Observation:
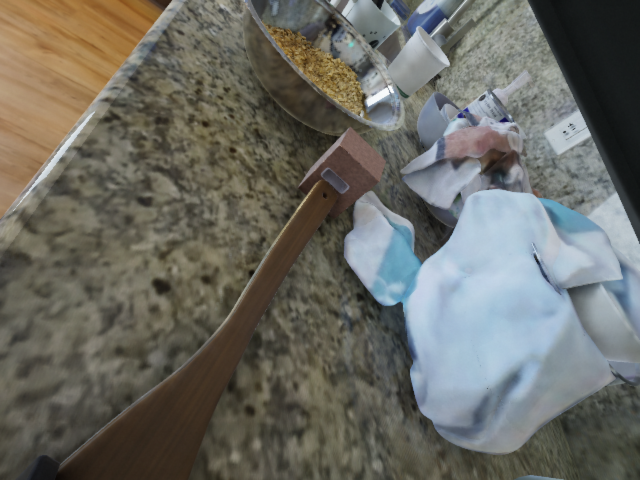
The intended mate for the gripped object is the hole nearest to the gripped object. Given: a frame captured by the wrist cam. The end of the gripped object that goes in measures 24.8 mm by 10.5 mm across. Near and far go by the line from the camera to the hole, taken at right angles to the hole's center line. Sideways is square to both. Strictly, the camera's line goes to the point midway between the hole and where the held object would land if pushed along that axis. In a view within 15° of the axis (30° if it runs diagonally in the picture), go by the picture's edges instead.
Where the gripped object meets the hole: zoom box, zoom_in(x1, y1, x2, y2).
zoom_in(270, 140, 380, 250)
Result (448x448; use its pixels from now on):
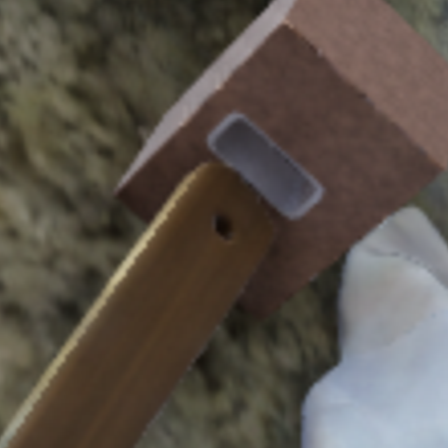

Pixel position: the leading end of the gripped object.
(238, 195)

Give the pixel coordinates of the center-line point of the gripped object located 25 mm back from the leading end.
(201, 250)

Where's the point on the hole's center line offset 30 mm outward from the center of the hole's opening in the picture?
(230, 234)

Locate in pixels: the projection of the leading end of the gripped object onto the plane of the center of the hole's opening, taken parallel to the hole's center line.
(240, 191)

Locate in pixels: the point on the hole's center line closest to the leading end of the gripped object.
(262, 171)

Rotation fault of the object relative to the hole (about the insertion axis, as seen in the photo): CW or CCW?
CW

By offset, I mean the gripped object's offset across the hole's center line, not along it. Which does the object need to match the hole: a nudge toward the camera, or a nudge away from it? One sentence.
It needs a nudge toward the camera.

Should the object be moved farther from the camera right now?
No
